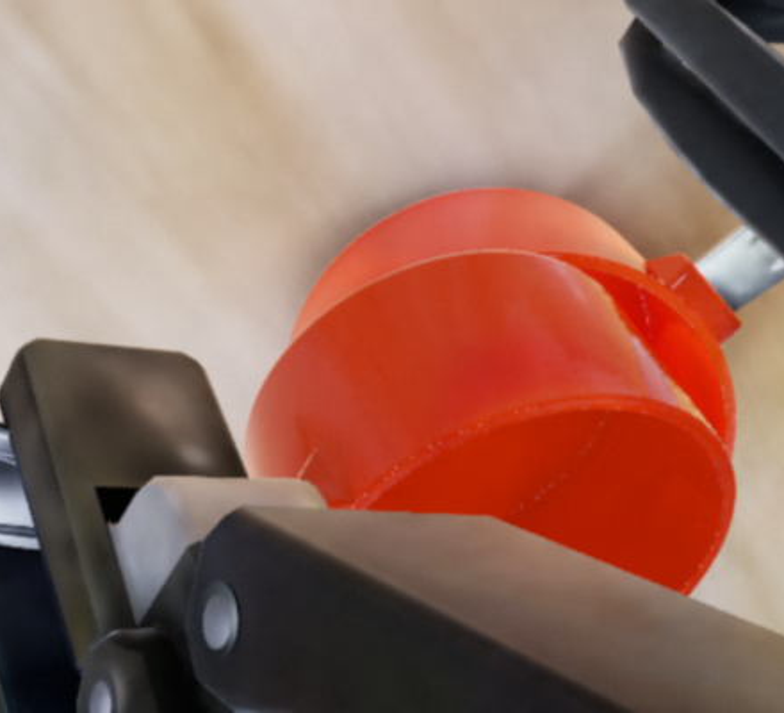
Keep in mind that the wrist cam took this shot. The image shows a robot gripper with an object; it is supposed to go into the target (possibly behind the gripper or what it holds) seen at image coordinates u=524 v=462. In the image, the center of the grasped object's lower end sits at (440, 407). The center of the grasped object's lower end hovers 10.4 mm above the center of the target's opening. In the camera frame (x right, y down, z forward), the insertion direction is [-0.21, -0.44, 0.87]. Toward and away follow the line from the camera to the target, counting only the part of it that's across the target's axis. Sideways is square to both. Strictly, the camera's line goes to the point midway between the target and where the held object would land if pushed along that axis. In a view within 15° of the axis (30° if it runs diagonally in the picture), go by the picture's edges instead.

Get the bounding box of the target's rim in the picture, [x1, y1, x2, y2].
[311, 266, 724, 632]
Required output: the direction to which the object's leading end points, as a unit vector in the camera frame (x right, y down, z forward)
[-0.32, -0.65, 0.69]
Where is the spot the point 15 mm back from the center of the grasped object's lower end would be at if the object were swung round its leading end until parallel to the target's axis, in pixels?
(462, 459)
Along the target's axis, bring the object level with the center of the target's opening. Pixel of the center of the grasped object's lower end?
(426, 376)
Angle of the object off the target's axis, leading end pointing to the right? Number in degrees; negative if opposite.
-1
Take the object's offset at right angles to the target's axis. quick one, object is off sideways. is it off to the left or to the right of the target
to the left
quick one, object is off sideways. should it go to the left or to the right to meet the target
to the right
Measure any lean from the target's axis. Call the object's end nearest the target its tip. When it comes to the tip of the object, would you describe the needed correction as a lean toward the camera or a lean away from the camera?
Away
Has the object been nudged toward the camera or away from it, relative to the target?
Toward it
